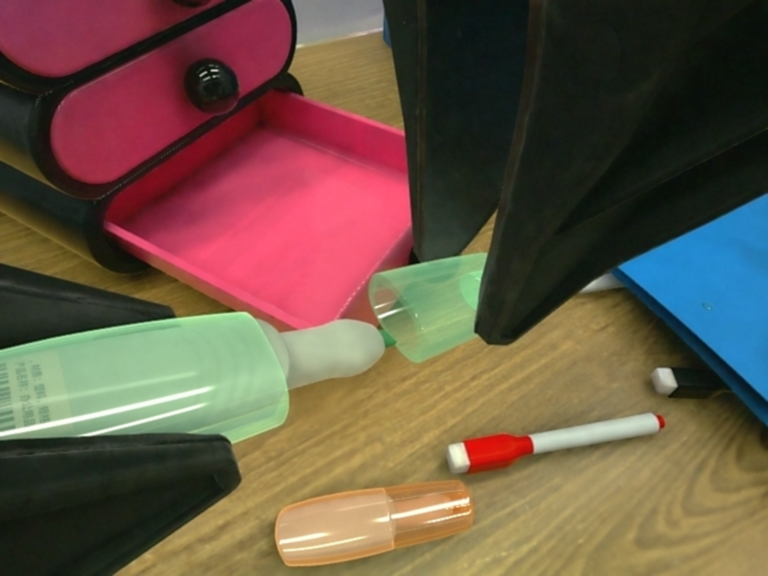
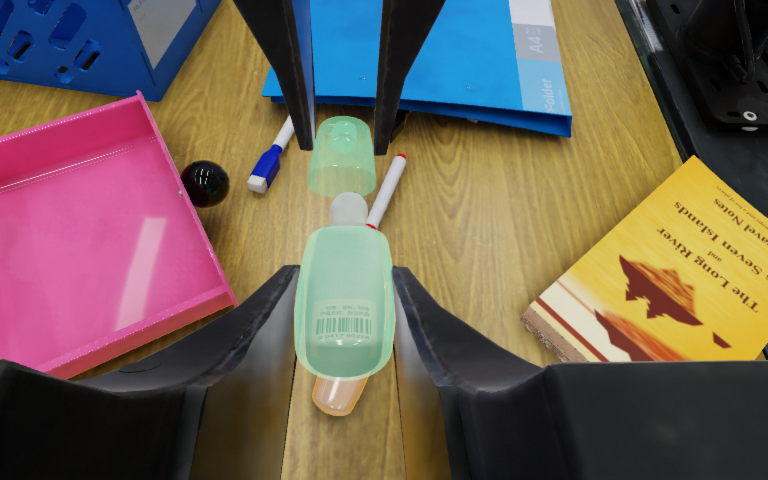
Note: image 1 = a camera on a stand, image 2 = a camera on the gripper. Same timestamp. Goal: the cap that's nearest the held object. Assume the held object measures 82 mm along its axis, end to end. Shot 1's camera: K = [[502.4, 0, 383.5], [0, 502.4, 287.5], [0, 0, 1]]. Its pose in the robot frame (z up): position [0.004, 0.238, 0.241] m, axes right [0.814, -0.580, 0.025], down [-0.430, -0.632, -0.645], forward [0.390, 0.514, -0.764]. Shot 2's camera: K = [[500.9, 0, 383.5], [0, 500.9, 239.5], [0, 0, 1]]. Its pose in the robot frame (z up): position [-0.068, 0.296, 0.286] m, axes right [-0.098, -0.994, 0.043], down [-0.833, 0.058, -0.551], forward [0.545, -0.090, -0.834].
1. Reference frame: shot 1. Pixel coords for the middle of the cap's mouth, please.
[395, 317]

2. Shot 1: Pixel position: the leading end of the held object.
[392, 337]

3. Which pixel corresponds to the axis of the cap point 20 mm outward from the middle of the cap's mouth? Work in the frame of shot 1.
[319, 341]

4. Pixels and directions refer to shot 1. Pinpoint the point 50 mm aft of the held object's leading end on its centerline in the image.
[173, 385]

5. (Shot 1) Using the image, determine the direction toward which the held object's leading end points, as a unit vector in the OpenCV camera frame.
[0.78, -0.11, 0.61]

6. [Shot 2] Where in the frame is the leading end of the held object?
[350, 192]

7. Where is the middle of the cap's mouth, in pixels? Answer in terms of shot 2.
[341, 182]

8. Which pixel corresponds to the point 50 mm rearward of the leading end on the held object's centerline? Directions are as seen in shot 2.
[346, 278]

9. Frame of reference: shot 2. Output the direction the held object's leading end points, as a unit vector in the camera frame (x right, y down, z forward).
[-0.04, -0.57, 0.82]

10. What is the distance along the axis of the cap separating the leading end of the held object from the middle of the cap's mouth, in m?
0.0019 m

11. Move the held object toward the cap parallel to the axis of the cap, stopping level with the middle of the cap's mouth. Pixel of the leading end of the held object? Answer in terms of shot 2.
[350, 189]

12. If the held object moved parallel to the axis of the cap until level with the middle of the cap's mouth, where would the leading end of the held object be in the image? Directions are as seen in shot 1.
[398, 334]

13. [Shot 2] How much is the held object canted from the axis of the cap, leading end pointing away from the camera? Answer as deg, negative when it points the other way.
10

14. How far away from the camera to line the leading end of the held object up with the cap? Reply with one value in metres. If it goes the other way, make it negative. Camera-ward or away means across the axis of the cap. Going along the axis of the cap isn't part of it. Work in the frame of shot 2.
-0.0030
